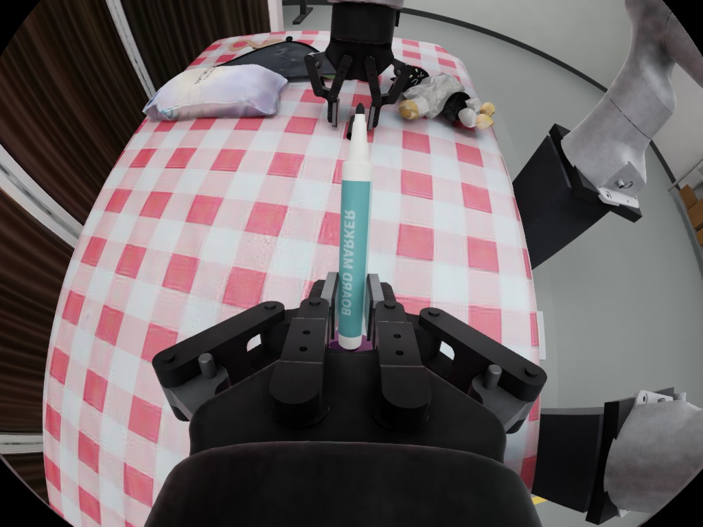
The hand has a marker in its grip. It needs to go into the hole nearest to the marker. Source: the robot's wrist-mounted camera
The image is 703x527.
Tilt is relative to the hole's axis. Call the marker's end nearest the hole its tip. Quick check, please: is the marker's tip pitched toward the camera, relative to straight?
No
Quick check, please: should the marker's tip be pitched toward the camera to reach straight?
Yes
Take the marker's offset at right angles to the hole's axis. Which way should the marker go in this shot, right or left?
It should go left.
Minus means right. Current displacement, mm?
-3.5 mm
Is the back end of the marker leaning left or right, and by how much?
Left, 4°
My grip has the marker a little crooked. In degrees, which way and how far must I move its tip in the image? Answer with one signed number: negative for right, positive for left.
4°
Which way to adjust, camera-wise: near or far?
Far.
